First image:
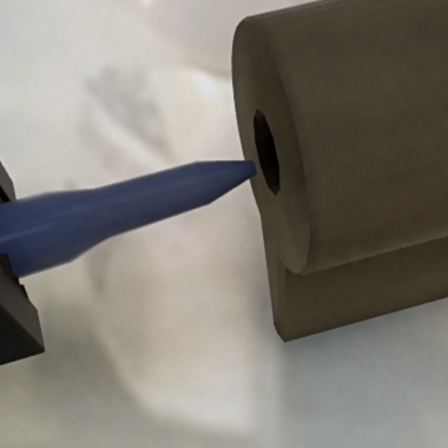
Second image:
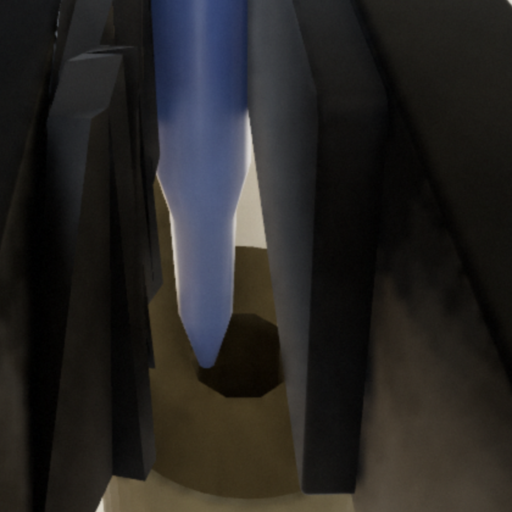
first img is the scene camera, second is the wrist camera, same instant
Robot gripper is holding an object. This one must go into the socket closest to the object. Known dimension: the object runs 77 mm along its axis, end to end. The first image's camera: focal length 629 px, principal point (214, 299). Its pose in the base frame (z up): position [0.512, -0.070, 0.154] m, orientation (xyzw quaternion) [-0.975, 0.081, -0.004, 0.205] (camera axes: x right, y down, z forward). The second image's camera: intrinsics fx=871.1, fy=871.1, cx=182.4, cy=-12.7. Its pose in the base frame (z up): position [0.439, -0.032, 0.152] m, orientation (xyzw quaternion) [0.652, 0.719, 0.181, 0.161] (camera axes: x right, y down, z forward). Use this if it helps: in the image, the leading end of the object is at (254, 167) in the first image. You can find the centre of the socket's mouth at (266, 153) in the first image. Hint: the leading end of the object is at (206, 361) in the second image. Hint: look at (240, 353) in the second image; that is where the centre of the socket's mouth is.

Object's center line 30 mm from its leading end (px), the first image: (38, 233)
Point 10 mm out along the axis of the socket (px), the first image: (198, 170)
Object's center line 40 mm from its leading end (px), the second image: (199, 52)
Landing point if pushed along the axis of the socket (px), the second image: (206, 379)
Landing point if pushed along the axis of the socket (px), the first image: (277, 161)
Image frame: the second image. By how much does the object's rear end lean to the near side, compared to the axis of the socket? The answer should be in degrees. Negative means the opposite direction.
-4
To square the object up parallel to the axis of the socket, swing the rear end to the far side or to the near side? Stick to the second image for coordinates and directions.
Near side
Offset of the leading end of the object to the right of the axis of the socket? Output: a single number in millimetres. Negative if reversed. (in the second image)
-4
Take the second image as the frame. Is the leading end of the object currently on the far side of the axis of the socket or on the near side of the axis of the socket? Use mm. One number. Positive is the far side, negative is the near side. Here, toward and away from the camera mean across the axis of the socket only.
-4
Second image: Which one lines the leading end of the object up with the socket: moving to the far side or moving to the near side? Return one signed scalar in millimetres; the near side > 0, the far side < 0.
-4
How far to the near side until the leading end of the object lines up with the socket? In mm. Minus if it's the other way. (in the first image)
-5
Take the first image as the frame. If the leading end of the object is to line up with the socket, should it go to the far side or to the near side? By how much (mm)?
Far side, 5 mm
